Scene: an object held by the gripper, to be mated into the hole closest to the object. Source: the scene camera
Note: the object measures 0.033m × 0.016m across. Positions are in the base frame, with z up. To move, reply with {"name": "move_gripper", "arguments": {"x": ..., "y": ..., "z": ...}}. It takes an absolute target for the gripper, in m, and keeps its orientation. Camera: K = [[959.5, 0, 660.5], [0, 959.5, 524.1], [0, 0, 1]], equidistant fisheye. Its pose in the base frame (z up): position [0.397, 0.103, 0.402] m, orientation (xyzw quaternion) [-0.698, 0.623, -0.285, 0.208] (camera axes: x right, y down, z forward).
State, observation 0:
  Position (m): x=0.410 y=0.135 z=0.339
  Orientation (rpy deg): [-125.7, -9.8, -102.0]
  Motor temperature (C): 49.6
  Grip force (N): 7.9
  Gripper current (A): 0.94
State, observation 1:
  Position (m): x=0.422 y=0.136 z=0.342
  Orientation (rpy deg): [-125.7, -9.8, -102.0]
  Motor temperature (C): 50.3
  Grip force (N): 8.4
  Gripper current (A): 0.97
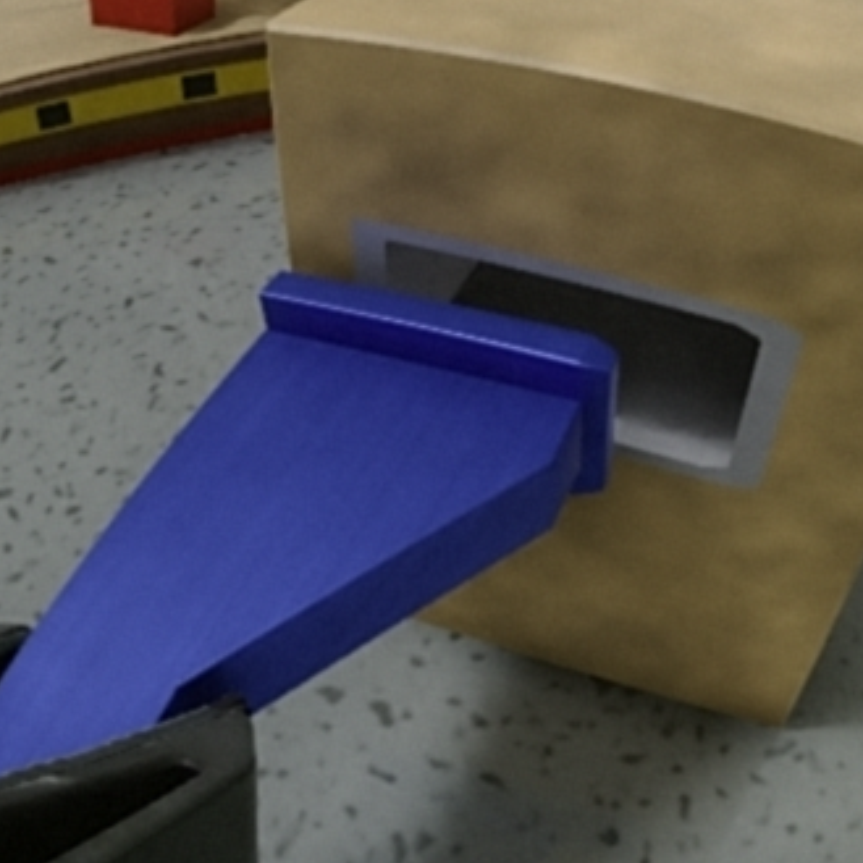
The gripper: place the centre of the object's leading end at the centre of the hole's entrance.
{"name": "move_gripper", "arguments": {"x": 0.422, "y": 0.126, "z": 0.345}}
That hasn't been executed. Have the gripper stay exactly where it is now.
{"name": "move_gripper", "arguments": {"x": 0.422, "y": 0.136, "z": 0.342}}
